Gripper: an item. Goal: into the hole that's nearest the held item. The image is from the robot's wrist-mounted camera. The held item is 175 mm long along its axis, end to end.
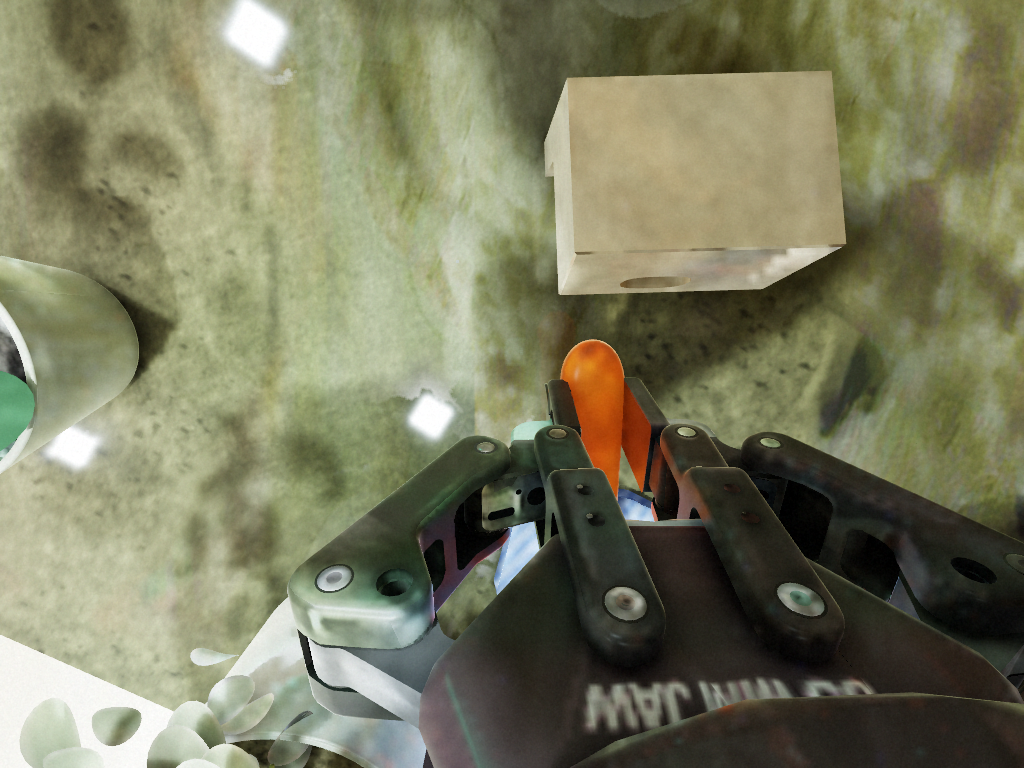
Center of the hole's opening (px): (655, 282)
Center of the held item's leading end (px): (591, 339)
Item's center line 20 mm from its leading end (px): (593, 398)
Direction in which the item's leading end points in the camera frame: [-0.04, -1.00, -0.01]
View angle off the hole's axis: 75°
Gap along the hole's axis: 16 mm
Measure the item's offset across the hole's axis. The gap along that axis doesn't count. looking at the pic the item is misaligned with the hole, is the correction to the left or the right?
to the right
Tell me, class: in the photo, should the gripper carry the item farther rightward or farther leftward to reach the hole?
It should carry it farther rightward.
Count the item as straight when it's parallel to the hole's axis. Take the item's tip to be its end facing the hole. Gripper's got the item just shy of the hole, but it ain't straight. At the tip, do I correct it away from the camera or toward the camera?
Away
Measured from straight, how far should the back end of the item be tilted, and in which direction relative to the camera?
5°, toward the camera
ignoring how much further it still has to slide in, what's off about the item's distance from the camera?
it's too far
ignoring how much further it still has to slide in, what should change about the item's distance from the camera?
make it closer
